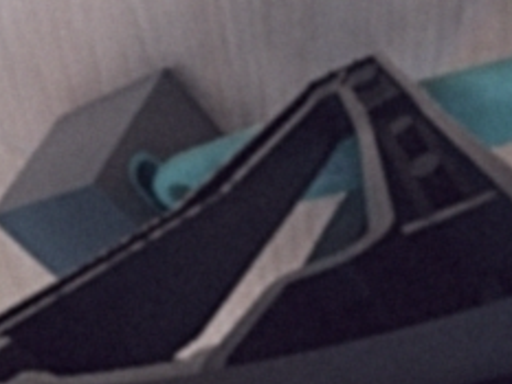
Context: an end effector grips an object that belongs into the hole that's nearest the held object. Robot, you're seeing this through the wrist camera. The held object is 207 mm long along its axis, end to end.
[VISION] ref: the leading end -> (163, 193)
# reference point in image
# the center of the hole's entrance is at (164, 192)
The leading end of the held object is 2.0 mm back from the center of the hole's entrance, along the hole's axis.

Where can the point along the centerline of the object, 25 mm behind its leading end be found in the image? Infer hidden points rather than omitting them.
(255, 170)
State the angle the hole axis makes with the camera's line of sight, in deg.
44
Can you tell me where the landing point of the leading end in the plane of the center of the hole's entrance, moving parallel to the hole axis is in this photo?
(157, 195)
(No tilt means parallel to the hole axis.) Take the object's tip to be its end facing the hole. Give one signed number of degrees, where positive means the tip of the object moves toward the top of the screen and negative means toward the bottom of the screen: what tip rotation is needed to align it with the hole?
-2
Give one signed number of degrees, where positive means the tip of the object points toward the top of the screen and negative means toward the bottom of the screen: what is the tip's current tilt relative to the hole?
2
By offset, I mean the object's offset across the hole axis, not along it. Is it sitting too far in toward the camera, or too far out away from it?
Too far in toward the camera
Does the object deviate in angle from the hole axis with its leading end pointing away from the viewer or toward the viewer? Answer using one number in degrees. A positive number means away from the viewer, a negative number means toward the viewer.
1
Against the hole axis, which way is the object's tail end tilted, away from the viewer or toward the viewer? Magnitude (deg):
1° toward
